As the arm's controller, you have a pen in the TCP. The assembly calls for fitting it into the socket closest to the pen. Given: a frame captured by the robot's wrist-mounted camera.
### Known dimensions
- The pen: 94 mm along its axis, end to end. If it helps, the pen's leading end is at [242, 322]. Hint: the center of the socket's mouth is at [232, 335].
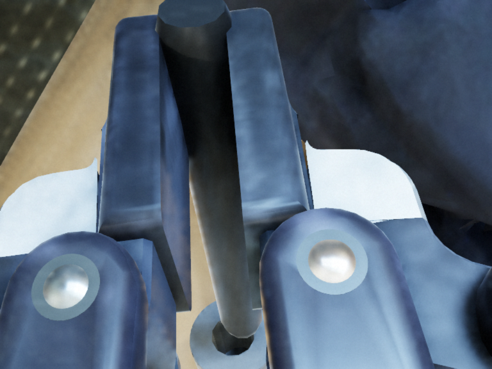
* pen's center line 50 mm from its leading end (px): [224, 210]
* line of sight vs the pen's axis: 26 degrees
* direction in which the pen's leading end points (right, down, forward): [0.07, 0.64, 0.76]
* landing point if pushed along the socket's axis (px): [245, 335]

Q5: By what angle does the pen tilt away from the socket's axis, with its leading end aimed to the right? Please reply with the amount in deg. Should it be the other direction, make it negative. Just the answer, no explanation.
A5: -1

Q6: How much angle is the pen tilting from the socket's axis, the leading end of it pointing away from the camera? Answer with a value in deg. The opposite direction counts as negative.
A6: 1

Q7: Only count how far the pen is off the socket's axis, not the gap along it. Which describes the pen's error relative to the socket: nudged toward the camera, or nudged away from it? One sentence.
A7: It's nudged toward the camera.

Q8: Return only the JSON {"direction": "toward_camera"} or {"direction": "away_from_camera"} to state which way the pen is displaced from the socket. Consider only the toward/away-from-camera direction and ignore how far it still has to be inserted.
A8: {"direction": "toward_camera"}
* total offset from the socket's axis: 3 mm
